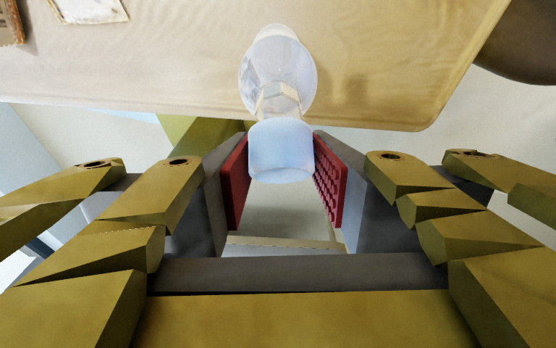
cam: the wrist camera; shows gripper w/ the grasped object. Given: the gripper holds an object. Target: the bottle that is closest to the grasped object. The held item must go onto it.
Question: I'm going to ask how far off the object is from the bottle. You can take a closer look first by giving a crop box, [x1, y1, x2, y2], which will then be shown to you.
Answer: [220, 50, 370, 200]
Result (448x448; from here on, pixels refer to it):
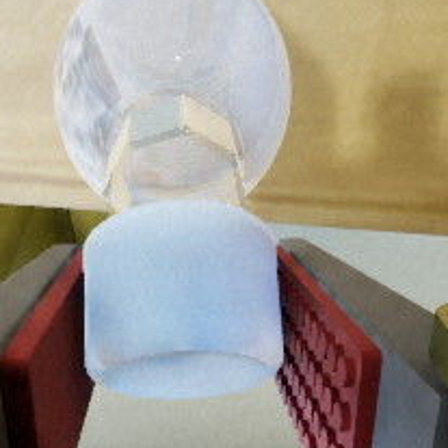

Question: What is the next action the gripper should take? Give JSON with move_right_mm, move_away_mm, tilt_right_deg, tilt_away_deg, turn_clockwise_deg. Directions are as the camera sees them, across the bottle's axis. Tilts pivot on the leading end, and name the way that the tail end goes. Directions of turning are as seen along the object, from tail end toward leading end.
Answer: {"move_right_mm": -0.3, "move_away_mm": -3.3, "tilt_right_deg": -1, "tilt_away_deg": -33, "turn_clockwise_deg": 0}
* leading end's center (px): [179, 249]
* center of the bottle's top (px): [176, 202]
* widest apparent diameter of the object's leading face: 191 px
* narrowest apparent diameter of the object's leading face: 95 px
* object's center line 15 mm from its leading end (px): [183, 332]
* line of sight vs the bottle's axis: 24.0°
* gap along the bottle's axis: 11.3 mm
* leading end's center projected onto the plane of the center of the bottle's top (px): [178, 219]
